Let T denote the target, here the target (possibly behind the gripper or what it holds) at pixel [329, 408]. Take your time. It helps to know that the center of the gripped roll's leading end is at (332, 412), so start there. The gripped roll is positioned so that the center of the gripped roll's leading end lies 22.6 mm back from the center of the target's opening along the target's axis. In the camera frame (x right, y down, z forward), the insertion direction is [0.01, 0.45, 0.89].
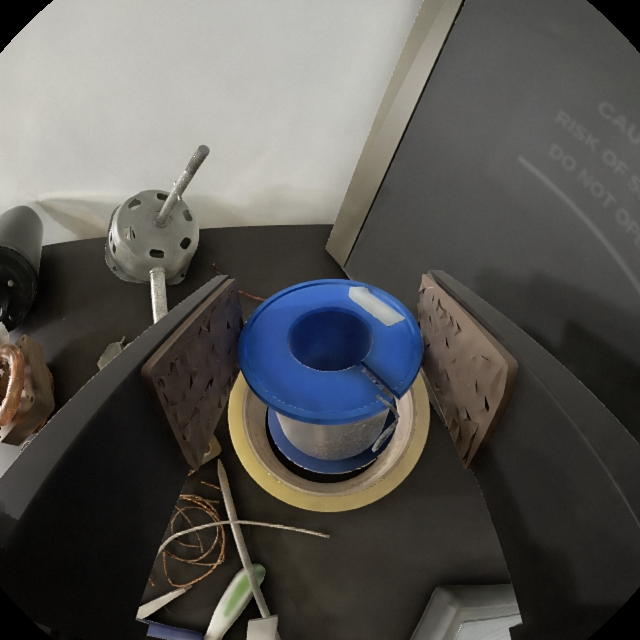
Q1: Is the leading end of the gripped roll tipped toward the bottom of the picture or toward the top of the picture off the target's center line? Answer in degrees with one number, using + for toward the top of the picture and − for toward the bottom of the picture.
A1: -19
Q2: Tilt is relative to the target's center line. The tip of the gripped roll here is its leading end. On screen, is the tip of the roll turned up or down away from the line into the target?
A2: down
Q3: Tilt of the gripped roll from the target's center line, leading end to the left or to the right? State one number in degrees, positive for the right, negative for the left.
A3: 2
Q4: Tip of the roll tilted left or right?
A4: Right
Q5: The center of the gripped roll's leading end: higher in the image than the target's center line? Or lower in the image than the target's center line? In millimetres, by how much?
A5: 5.1 mm lower
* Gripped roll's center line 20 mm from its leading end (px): (331, 384)
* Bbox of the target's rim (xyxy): [245, 330, 412, 493]
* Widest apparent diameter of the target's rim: 167 px
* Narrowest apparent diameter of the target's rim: 162 px
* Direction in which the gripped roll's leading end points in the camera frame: [0.05, 0.71, 0.70]
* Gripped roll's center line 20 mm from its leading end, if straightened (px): (334, 403)
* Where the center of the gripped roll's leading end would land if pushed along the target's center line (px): (331, 419)
